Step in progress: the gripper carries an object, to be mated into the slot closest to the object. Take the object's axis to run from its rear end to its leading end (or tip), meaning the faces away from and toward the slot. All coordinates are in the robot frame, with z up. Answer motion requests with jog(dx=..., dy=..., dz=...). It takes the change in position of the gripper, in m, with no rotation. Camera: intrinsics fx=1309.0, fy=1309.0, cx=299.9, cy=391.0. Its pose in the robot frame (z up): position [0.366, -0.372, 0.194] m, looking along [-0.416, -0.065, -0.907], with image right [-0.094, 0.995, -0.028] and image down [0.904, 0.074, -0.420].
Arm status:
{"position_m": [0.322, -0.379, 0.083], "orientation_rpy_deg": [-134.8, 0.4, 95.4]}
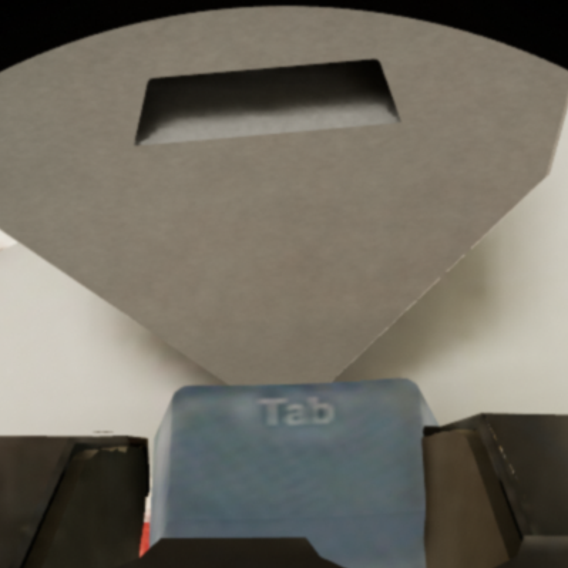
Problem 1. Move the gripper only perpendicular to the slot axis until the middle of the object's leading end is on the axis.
jog(dx=0.000, dy=0.000, dz=-0.002)
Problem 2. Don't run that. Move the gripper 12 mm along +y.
jog(dx=0.000, dy=0.012, dz=0.000)
